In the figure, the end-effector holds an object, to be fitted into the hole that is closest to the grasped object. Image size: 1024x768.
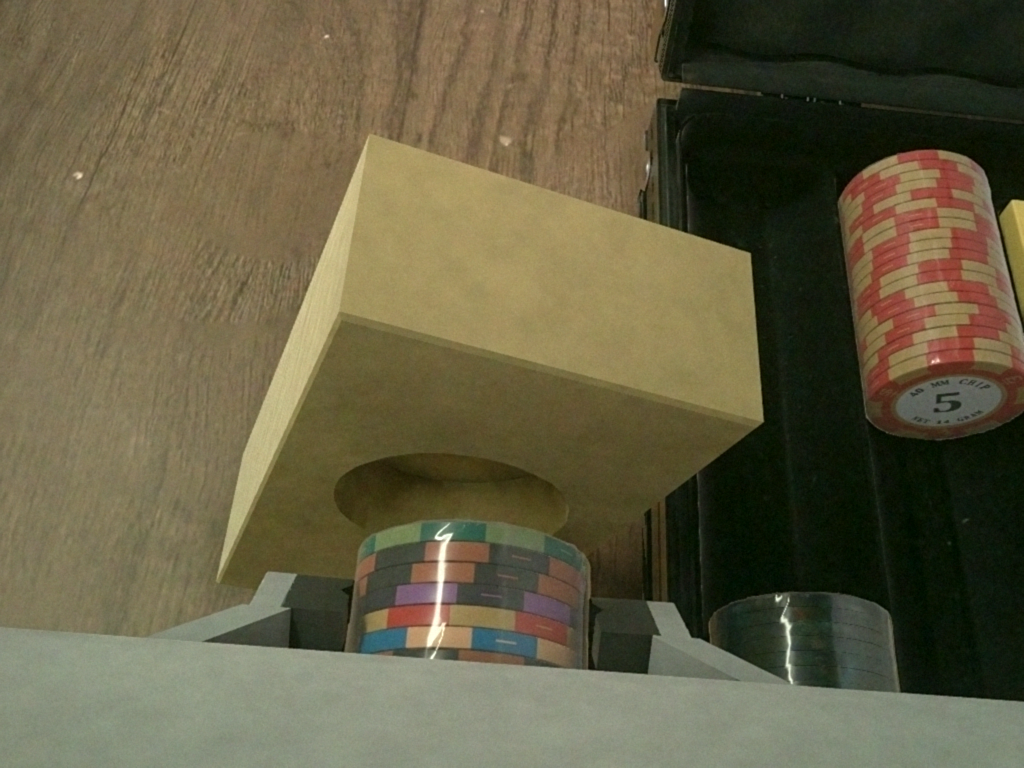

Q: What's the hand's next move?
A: Swing the object's rear end 2° towards the camera, pivoting on its leading end. Move the object 4.8 mm left and 1.6 mm towards the camera. Then guide it straight in.

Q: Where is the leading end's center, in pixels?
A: [474, 558]

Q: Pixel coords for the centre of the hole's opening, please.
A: [451, 507]

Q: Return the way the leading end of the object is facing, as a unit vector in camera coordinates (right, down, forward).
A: [0.06, -0.88, 0.48]

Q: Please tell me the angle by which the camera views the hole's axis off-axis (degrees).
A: 66°

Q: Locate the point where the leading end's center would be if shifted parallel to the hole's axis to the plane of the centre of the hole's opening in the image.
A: [478, 513]
